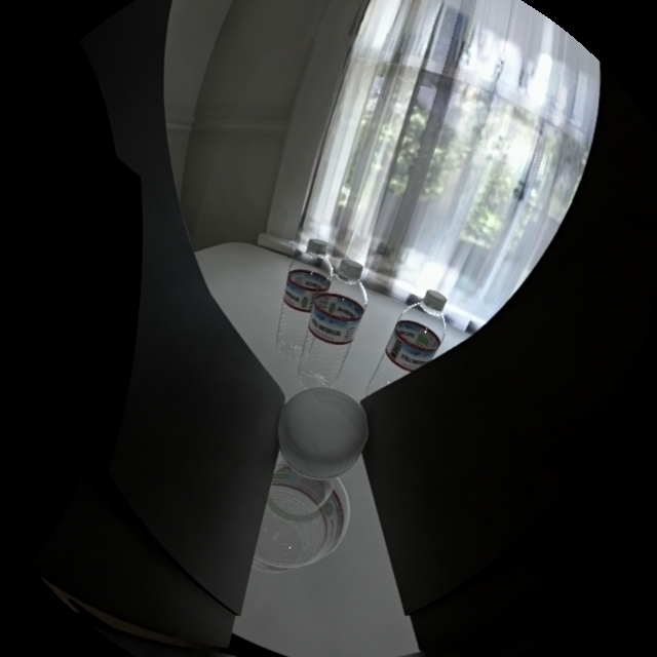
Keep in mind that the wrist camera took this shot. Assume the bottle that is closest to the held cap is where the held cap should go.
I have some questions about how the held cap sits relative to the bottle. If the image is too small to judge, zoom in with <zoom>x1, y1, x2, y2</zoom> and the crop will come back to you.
<zoom>240, 370, 430, 560</zoom>
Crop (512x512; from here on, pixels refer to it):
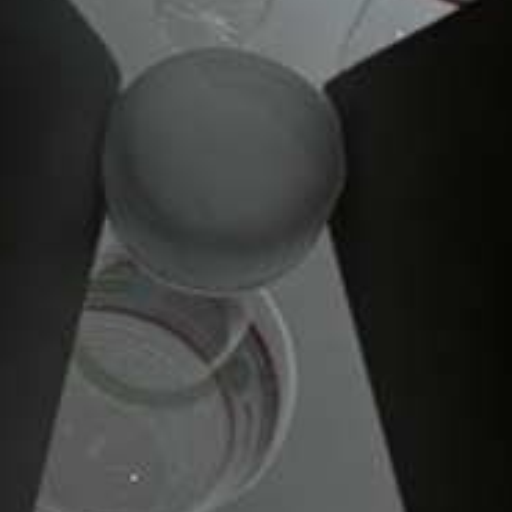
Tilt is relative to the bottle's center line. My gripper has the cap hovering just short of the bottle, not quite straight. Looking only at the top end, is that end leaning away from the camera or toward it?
Toward the camera.
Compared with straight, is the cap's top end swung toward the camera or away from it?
The top end is swung toward the camera.
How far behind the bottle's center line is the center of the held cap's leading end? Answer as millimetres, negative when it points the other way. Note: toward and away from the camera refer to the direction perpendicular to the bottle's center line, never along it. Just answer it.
7.4
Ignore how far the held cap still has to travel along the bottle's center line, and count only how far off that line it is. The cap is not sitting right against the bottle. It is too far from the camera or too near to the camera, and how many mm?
Too far from the camera, by 7.4 mm.
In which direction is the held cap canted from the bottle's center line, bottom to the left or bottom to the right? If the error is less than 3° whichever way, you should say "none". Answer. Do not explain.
right
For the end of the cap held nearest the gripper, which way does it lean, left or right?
left
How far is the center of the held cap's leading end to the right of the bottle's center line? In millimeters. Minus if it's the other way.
0.2
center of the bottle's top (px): x=155, y=319
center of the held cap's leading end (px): x=216, y=193
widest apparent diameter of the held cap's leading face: 221 px
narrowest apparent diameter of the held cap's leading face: 192 px
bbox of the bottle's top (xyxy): [58, 238, 248, 407]
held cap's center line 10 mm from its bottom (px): x=223, y=157
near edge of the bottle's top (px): x=116, y=398
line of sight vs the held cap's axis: 26°
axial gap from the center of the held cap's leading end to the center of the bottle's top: 29.9 mm
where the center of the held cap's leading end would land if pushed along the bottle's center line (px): x=174, y=283
